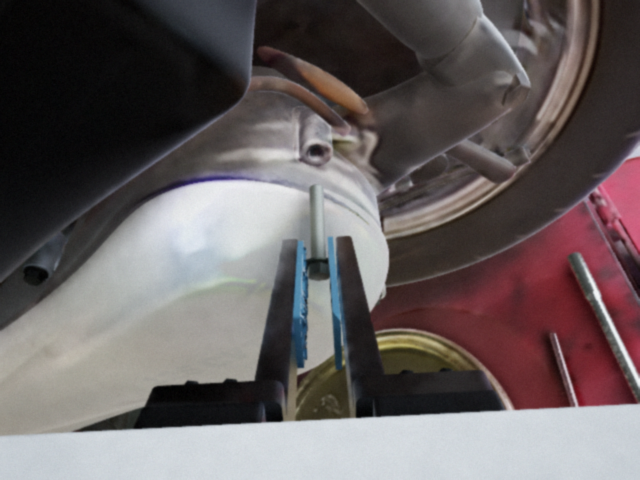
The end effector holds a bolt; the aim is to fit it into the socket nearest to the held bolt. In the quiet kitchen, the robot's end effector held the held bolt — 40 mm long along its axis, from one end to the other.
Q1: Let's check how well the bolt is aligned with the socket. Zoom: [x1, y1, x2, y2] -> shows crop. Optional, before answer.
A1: [230, 100, 390, 260]
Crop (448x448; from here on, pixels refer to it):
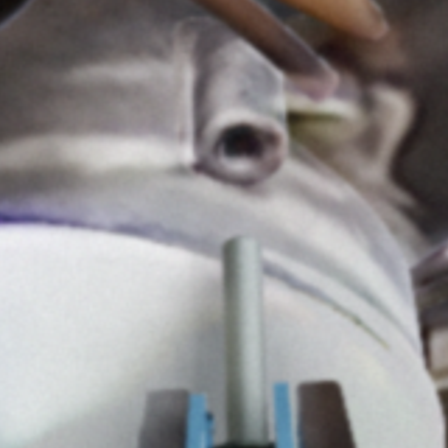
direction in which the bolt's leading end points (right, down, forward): [-0.03, -0.91, 0.42]
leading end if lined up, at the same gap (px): [242, 228]
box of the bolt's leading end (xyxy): [221, 233, 262, 254]

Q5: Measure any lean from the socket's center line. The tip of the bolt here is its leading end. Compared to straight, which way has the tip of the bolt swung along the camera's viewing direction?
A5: Toward the camera

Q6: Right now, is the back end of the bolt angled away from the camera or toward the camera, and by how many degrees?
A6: Away from the camera, 17 degrees
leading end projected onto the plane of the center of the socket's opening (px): [239, 167]

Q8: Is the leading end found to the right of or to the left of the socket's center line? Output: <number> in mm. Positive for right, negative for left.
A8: 0
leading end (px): [241, 244]
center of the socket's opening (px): [240, 151]
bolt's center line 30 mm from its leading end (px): [247, 429]

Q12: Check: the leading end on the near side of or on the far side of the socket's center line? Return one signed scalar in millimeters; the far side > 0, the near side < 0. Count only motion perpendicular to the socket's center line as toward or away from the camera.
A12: +3
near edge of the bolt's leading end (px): [241, 233]
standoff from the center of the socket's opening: 18 mm
